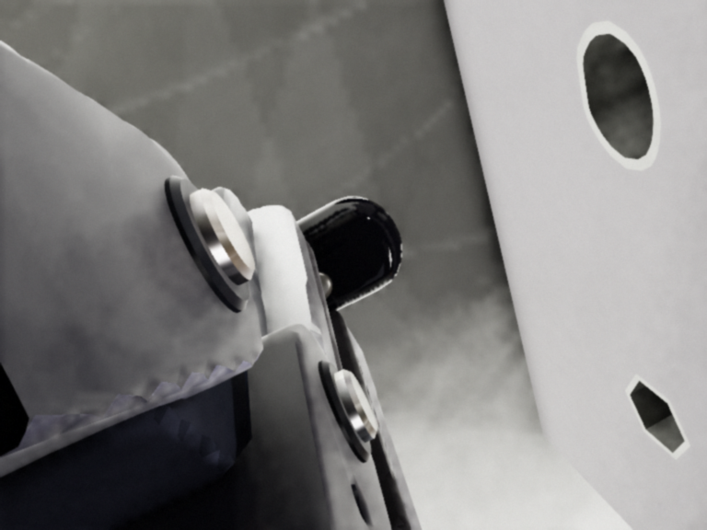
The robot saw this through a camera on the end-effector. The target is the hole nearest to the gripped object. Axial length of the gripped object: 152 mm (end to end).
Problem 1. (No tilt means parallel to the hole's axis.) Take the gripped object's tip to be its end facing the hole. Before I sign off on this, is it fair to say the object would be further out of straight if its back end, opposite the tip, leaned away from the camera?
Yes

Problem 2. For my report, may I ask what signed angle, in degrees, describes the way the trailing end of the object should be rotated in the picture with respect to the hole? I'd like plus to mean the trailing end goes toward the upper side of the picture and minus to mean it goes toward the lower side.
+2°

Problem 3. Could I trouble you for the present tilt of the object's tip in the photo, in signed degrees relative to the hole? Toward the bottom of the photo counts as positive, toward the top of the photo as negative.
-2°

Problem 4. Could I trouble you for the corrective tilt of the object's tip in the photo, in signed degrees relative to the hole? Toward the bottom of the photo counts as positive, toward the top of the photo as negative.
+2°

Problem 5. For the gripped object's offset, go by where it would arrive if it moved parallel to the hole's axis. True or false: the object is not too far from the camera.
True

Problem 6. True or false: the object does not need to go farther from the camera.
False

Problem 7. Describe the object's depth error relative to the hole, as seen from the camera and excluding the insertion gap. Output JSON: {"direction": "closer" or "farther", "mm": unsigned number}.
{"direction": "closer", "mm": 2.4}

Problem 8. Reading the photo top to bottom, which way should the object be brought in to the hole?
Toward the top

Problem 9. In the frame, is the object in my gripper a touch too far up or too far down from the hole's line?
down
